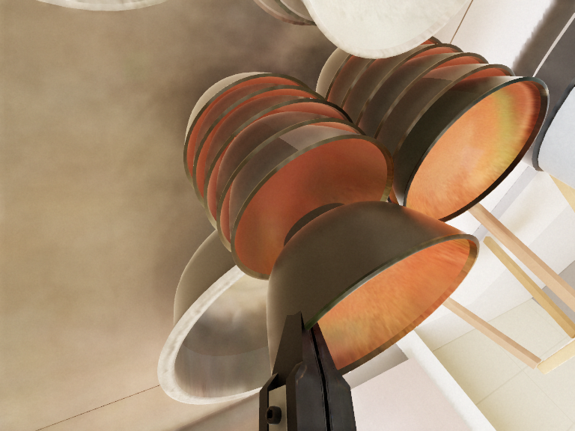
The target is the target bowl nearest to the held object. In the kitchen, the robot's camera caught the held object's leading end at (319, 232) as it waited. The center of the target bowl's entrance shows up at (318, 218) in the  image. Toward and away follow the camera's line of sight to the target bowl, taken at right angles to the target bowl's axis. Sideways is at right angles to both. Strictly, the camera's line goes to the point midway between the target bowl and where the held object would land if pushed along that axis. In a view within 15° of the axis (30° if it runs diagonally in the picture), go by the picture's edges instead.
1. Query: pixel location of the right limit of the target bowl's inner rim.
(389, 162)

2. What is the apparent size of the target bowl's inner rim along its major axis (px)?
181 px

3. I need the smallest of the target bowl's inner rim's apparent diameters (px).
104 px

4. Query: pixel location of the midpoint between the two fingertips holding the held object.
(298, 296)

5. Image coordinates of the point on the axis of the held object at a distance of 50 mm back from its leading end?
(365, 297)

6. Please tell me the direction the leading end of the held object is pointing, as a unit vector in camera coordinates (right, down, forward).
[-0.44, -0.66, 0.61]

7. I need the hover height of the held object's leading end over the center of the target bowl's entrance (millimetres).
12.8 mm

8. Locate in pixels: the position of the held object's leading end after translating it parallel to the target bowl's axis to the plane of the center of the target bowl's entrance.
(309, 219)

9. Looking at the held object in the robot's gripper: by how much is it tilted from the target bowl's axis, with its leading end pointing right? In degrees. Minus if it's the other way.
2

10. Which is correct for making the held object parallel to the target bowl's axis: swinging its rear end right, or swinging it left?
Right

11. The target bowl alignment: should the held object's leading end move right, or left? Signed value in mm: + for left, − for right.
-5.5

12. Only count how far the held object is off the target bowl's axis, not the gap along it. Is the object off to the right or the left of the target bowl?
It's off to the left.

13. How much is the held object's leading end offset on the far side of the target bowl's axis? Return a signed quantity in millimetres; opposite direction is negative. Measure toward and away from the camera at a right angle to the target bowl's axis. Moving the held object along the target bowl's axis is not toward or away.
-5.6

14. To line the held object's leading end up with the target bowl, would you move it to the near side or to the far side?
Far side
